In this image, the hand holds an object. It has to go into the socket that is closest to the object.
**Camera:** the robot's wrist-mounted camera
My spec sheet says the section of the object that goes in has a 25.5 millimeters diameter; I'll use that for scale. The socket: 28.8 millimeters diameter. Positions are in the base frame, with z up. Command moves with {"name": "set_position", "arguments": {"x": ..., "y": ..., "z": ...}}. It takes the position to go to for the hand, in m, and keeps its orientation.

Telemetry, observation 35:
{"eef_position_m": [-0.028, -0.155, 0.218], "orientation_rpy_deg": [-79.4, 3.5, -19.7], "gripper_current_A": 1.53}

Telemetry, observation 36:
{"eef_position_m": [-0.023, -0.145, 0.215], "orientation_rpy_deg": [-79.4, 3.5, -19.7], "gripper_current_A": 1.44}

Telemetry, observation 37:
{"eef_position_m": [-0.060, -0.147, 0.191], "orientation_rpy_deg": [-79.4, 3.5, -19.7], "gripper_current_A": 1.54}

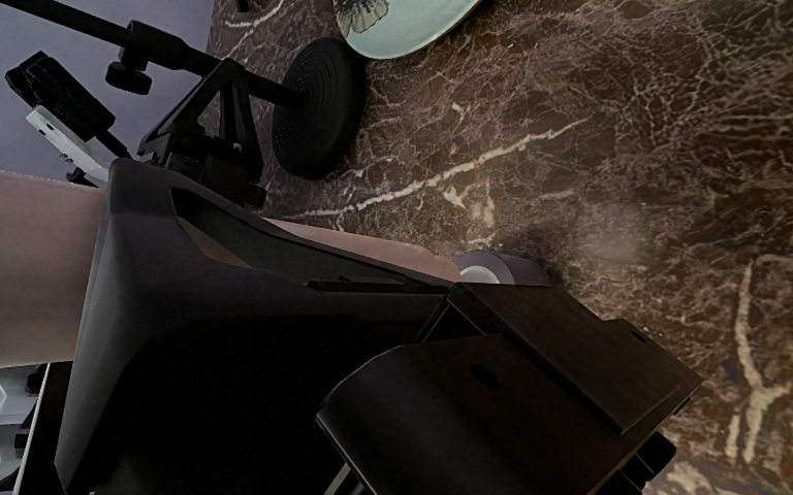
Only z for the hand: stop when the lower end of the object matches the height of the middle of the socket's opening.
{"name": "set_position", "arguments": {"x": -0.060, "y": -0.147, "z": 0.158}}
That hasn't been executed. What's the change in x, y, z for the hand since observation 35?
[-0.032, 0.008, -0.027]
